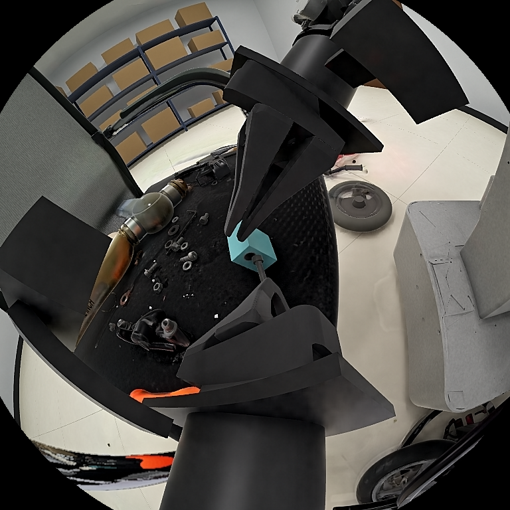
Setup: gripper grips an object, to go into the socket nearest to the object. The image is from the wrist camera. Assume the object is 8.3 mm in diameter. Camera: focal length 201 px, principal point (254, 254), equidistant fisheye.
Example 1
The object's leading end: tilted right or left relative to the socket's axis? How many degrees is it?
Left, 0.6°
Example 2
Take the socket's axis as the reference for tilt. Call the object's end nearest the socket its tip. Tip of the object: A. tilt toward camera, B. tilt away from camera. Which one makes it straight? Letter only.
B
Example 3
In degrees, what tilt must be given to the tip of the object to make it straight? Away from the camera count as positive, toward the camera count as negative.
+9.2°
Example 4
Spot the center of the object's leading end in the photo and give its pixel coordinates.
(256, 256)
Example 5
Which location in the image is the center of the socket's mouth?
(250, 256)
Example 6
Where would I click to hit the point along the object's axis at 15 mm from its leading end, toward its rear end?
(261, 273)
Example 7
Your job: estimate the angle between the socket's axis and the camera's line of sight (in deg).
50.1°
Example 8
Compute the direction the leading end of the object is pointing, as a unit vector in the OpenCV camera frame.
[-0.24, -0.82, 0.51]
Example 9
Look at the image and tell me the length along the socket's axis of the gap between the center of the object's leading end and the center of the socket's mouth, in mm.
2.3 mm
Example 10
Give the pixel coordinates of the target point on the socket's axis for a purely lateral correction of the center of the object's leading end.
(250, 258)
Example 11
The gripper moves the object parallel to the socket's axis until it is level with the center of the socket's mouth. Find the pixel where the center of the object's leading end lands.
(256, 254)
